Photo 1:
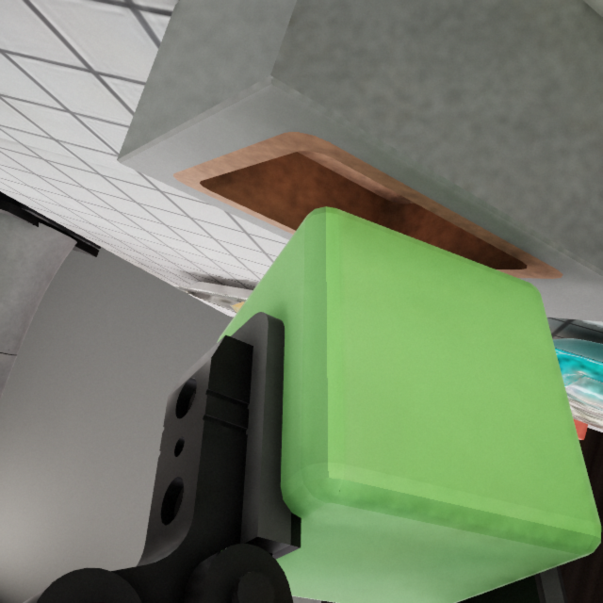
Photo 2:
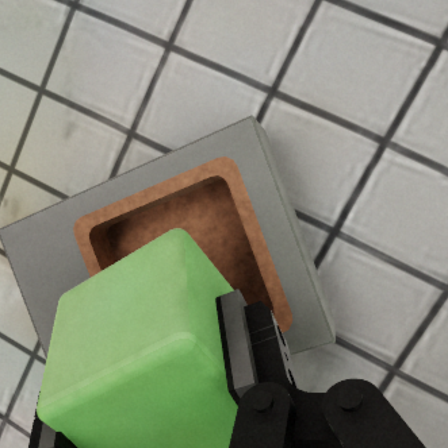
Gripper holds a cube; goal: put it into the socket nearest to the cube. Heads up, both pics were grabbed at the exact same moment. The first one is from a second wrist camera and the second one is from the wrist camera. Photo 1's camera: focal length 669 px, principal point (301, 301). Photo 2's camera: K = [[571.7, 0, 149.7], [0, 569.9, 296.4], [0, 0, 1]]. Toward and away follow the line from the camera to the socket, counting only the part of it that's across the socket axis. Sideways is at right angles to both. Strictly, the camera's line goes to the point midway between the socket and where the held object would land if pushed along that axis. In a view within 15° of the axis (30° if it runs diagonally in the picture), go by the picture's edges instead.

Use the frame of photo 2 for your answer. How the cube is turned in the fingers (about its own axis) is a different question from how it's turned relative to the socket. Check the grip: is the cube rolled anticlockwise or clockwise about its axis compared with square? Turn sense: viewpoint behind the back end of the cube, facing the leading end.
anticlockwise
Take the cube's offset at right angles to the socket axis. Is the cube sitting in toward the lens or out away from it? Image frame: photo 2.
out
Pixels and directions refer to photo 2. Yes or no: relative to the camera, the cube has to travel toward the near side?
Yes
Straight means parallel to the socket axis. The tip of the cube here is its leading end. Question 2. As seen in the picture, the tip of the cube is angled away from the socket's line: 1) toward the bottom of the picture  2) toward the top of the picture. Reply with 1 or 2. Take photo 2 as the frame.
2
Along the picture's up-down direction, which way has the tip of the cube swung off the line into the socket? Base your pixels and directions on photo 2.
Upward
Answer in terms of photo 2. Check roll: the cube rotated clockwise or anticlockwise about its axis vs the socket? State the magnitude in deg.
anticlockwise, 9 degrees
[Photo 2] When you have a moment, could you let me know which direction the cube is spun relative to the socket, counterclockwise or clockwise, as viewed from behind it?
Counterclockwise
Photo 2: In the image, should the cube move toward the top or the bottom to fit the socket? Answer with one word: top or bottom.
top
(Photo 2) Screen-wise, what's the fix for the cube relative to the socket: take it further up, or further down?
Take it further up on the screen.
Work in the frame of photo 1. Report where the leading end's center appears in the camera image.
(368, 311)
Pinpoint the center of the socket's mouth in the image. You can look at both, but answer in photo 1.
(352, 223)
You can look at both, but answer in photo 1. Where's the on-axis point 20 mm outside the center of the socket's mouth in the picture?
(324, 311)
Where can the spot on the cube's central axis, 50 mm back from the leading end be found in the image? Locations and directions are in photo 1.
(383, 563)
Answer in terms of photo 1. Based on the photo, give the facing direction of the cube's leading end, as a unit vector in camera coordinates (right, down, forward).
[0.02, -0.79, 0.61]
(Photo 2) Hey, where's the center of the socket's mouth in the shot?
(177, 272)
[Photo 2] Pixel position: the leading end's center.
(159, 306)
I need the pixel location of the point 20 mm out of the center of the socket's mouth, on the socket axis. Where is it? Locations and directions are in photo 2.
(162, 279)
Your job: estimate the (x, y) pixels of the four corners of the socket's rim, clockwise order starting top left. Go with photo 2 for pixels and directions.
(85, 229), (223, 171), (277, 319), (136, 364)
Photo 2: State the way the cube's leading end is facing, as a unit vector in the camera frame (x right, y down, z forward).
[0.01, -0.63, 0.77]
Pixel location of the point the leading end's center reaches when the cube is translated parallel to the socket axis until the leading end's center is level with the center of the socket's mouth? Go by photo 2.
(173, 299)
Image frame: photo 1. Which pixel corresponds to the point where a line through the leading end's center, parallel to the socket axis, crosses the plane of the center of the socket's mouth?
(394, 230)
